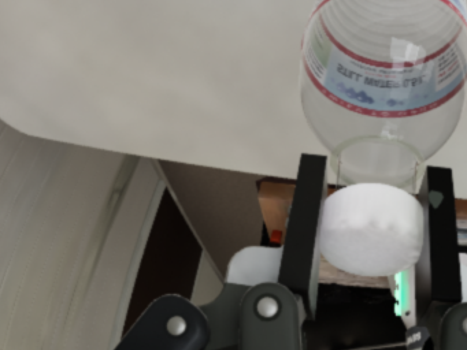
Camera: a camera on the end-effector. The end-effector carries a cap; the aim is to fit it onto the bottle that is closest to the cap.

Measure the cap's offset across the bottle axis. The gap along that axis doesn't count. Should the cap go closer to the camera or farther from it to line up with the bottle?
Closer

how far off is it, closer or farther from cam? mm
farther, 1.5 mm

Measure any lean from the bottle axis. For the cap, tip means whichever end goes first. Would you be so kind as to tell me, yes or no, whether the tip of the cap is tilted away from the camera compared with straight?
Yes

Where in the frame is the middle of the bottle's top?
(375, 196)

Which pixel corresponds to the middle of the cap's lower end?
(372, 216)

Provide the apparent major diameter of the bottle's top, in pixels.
81

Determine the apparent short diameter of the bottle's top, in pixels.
41

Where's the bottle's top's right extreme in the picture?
(415, 198)

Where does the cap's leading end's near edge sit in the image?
(374, 181)

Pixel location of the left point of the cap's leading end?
(320, 213)

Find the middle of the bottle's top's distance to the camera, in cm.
11.5 cm

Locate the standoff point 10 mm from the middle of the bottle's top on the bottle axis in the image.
(373, 228)

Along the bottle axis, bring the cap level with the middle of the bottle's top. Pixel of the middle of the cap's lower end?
(373, 198)

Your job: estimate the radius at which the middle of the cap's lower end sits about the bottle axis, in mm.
1.6
